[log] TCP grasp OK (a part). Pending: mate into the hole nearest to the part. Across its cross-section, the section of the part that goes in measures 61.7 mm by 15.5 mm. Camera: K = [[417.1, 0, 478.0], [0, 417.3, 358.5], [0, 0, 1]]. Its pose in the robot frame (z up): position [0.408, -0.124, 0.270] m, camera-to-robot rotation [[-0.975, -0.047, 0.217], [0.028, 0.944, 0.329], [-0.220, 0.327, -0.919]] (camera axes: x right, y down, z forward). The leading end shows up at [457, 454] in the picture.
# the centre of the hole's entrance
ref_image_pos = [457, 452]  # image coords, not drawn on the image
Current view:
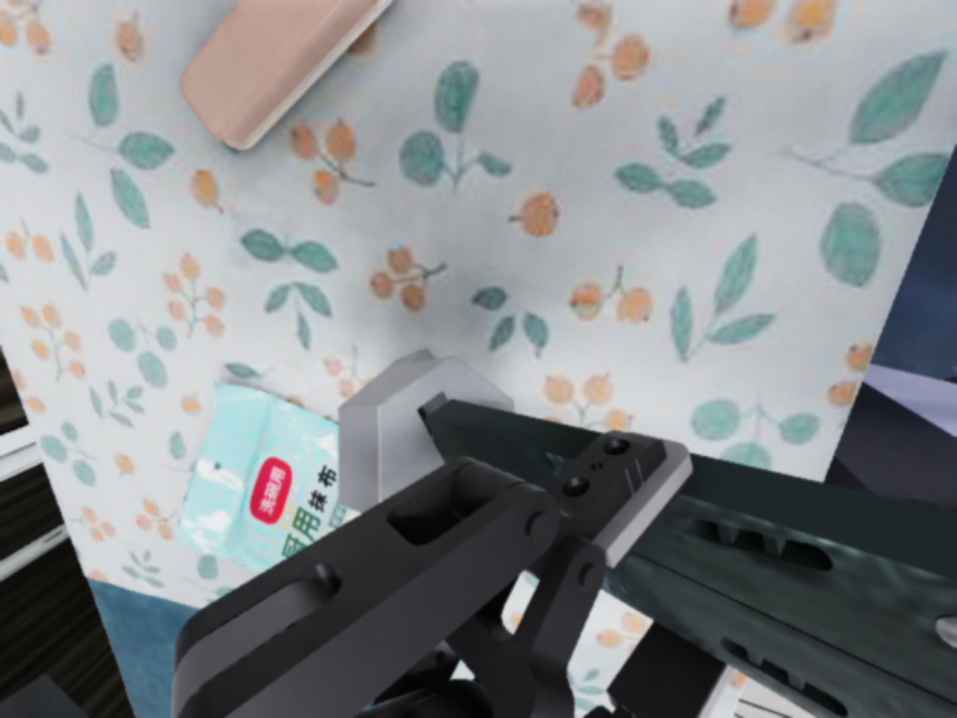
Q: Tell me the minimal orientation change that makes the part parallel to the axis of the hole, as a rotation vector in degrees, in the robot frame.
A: [6, -6, 5]

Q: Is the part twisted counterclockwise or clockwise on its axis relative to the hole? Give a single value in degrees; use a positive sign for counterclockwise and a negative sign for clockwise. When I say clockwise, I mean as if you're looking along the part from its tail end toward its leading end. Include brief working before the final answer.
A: Across its leading end, its midline runs from [445, 463] to [468, 446]
Matched to the hole, that would run from [445, 463] to [468, 446]
So it's rolled about 0°
Answer: 0

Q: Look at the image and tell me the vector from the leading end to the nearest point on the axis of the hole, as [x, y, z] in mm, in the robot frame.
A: [-1.9, 0.1, -2.9]

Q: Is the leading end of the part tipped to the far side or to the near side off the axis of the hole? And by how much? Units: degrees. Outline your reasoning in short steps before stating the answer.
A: Leading end at [457, 454]
50 mm back along its center line: [521, 481]
If it were straight, that would be at [527, 462]
The difference has a component of 3.3 px to the near side
At about 1.62 px/mm, that's 3.3 / 1.62 = 2.0 mm
Its tail end leans asin(2.0 / 50) = 2° that way, so its leading end points to the far side
Answer: Far side, 2°

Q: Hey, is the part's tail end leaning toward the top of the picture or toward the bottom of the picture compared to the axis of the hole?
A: Down

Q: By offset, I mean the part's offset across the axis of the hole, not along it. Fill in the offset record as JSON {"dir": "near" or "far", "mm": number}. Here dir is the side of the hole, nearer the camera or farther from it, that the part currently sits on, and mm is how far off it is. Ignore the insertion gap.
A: {"dir": "near", "mm": 3.1}
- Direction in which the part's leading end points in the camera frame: [-0.59, -0.04, 0.81]
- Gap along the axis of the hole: 4.4 mm
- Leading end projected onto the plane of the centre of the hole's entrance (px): [452, 454]
